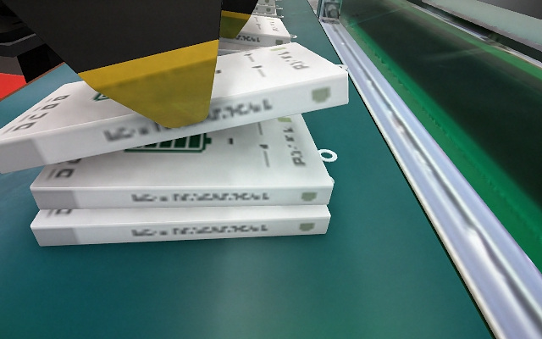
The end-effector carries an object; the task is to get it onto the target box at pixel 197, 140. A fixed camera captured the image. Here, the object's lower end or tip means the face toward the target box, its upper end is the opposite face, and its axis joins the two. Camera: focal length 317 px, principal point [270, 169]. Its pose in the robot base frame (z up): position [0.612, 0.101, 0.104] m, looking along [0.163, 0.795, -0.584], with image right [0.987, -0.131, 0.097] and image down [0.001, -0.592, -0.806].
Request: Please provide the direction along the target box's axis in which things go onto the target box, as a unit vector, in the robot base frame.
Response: [0.00, 0.00, -1.00]
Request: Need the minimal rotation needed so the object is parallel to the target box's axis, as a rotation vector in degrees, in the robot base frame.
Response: [7, 13, 0]
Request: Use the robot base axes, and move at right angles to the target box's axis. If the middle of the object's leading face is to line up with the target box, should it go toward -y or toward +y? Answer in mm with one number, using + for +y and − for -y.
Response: 6
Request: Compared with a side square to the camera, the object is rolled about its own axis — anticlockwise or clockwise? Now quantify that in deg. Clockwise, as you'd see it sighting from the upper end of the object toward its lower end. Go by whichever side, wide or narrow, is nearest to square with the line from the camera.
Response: clockwise, 7°
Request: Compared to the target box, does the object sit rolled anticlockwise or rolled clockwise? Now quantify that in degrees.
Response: anticlockwise, 4°
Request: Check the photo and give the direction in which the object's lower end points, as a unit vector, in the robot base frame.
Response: [0.22, -0.11, -0.97]
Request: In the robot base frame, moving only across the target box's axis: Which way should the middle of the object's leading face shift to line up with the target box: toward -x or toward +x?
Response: +x
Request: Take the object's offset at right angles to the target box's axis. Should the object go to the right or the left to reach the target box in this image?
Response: The right
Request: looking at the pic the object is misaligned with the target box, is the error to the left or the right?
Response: to the left
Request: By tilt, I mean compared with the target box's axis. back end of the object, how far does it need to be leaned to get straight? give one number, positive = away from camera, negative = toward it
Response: -8°
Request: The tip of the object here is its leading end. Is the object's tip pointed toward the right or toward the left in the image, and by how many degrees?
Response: Toward the right, 12°
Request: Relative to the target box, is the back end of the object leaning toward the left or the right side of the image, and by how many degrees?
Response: Toward the left side, 12 degrees
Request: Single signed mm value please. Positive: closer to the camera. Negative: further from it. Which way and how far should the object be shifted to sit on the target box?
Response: -5
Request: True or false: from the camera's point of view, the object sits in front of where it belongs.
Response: True
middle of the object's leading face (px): [187, 105]
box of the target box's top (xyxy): [26, 105, 335, 188]
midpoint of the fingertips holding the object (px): [192, 91]
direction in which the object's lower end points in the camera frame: [0.14, 0.85, 0.51]
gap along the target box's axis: 23 mm
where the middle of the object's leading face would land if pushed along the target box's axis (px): [190, 146]
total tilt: 14°
